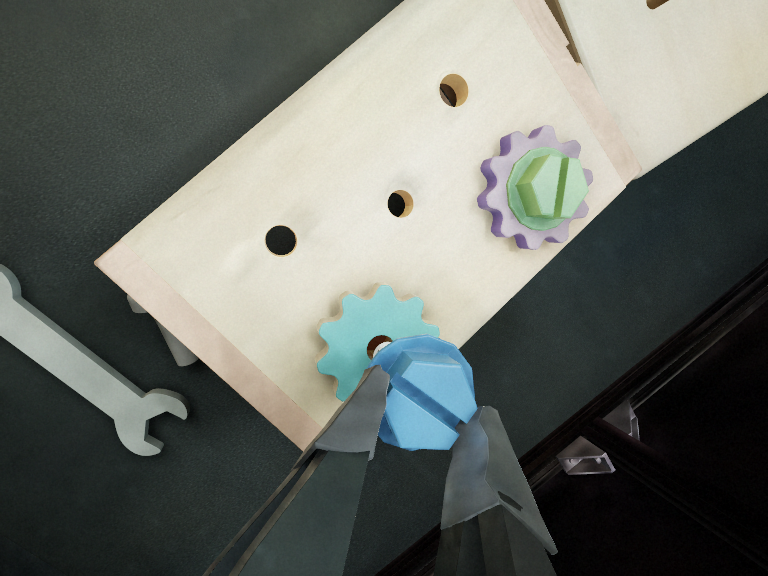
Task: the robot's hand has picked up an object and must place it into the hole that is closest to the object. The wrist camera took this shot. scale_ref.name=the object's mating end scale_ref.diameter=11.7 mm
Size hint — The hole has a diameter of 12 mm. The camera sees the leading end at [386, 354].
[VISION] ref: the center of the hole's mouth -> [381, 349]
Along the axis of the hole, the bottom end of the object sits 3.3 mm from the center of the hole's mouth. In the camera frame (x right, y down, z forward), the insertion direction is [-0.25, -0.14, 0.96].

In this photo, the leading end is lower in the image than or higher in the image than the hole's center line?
lower
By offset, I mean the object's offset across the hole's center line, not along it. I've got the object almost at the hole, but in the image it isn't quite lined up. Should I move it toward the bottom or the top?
top
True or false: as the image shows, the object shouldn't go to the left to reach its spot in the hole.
False
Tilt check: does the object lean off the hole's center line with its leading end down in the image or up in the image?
down
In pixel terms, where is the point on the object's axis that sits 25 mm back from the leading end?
[401, 370]
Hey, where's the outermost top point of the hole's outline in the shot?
[380, 335]
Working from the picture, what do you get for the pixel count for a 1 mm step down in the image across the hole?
2.3
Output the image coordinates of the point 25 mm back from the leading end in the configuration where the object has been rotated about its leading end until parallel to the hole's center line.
[404, 374]
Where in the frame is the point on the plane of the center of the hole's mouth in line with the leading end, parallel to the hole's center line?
[384, 351]
